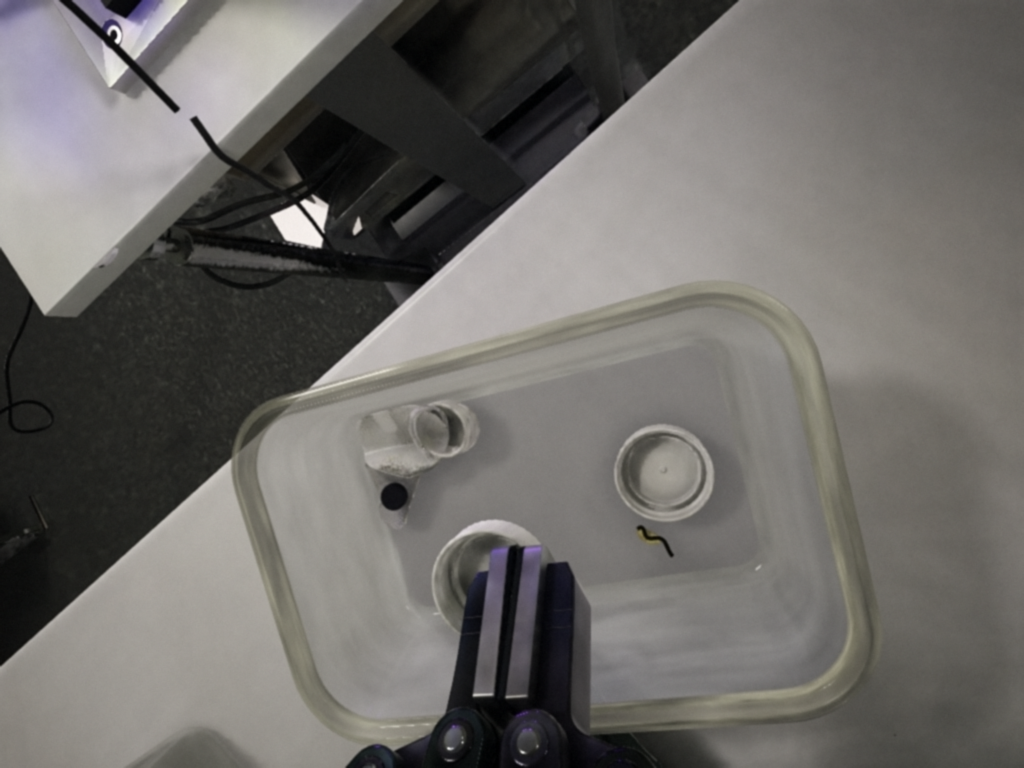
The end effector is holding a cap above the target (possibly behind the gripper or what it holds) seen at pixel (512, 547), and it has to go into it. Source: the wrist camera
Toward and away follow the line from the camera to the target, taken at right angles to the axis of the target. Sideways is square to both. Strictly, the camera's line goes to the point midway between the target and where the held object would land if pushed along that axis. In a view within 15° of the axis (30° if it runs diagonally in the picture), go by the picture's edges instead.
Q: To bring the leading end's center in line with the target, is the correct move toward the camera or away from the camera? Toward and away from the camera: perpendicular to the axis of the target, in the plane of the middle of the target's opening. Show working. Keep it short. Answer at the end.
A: Leading end at [498, 574], target at [512, 547]
Gap along the axis ≈ 2.9 mm
Pushed straight in, it lands at [501, 569]
Its miss has a component of 24.9 px away from the camera
Scale that way ≈ 3.18 px/mm
Offset = 24.9 / 3.18 = 7.8 mm
=> toward

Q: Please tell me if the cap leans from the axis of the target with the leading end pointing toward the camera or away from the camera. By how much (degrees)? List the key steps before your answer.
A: If it were straight, the cap would be seen about 31° from end-on
It's seen about 27° from end-on
Its back end leans 31 - 27 = 4° toward the camera, so its leading end points away from the camera
=> away, 4°

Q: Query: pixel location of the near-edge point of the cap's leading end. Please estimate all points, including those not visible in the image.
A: [525, 528]

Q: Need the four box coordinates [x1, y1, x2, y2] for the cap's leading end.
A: [445, 519, 554, 629]

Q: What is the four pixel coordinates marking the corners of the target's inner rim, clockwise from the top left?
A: [221, 423], [784, 271], [886, 706], [320, 741]

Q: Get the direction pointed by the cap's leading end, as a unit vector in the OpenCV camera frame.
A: [0.23, -0.07, 0.97]
